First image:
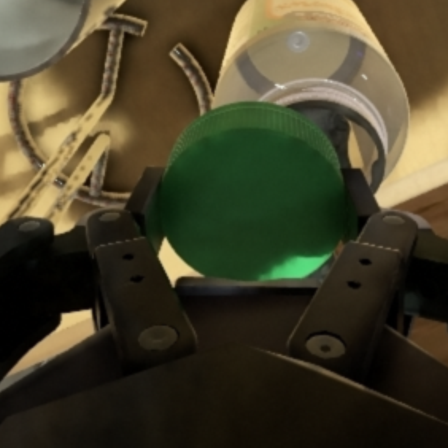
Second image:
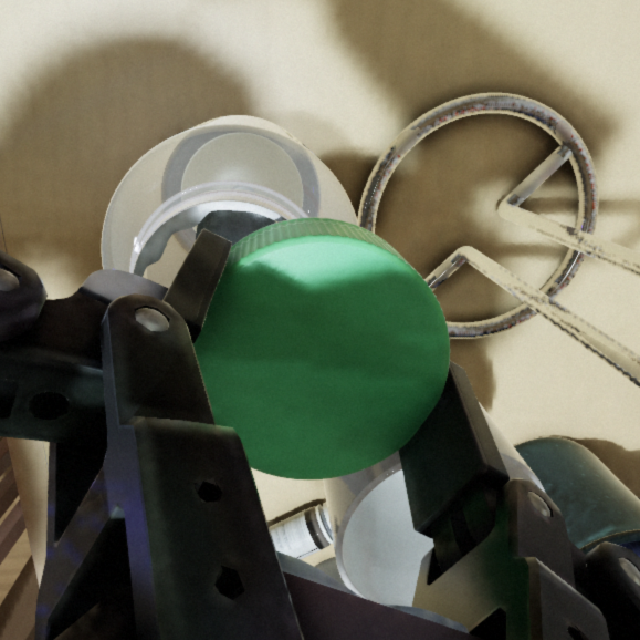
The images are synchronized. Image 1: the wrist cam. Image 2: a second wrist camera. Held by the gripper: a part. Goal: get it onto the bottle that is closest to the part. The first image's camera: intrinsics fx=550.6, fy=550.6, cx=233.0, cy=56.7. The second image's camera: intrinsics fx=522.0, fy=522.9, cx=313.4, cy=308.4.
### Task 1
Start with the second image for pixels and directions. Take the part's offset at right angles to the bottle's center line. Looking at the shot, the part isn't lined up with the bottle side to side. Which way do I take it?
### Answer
Left

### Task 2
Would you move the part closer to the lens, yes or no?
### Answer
Yes

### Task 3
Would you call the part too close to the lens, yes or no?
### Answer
No
